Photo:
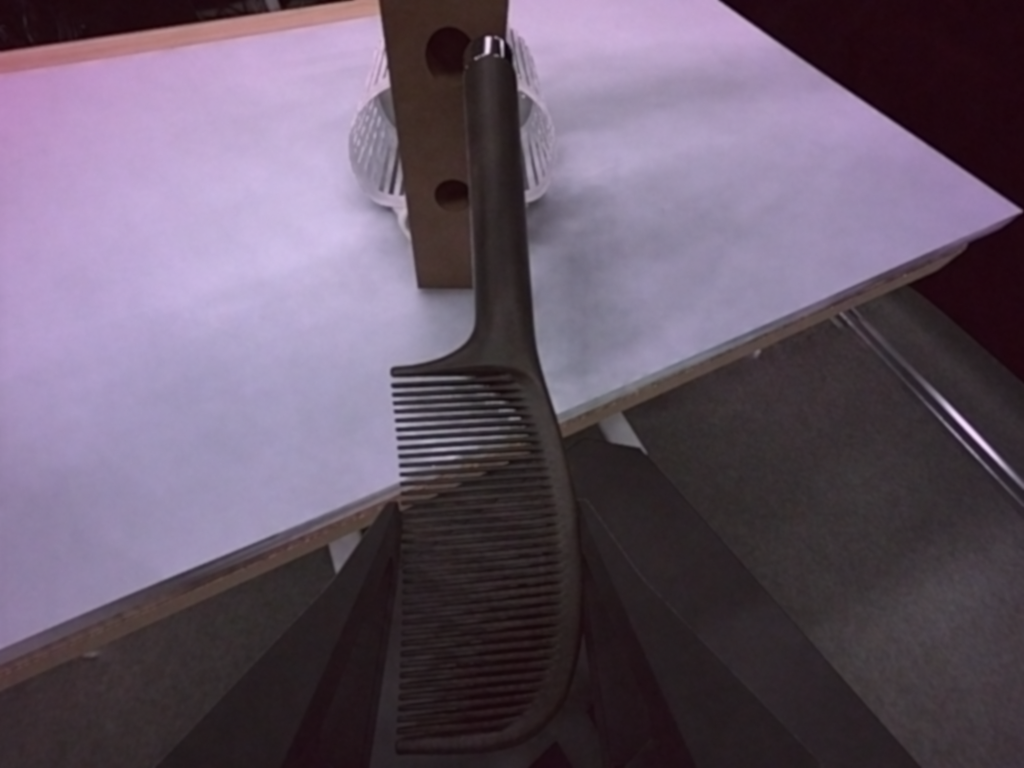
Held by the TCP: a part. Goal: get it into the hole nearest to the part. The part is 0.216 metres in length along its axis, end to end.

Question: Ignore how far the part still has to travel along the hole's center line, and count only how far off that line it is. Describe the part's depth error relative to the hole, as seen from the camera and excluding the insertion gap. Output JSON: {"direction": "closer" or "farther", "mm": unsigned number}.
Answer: {"direction": "closer", "mm": 9.3}
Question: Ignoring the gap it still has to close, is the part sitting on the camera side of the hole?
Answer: Yes
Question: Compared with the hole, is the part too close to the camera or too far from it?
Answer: Too close
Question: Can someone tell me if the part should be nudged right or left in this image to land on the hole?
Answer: It should be nudged left.
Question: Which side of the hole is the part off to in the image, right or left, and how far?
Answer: Right, 13.9 mm
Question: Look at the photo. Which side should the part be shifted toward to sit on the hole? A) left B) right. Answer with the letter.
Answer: A
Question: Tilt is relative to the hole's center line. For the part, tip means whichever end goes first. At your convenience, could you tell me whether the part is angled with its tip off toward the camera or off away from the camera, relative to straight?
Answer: Toward
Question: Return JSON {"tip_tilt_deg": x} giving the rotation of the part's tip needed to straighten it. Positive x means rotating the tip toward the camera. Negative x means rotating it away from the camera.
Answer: {"tip_tilt_deg": -16}
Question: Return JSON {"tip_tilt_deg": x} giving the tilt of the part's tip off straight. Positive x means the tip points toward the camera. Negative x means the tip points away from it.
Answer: {"tip_tilt_deg": 16}
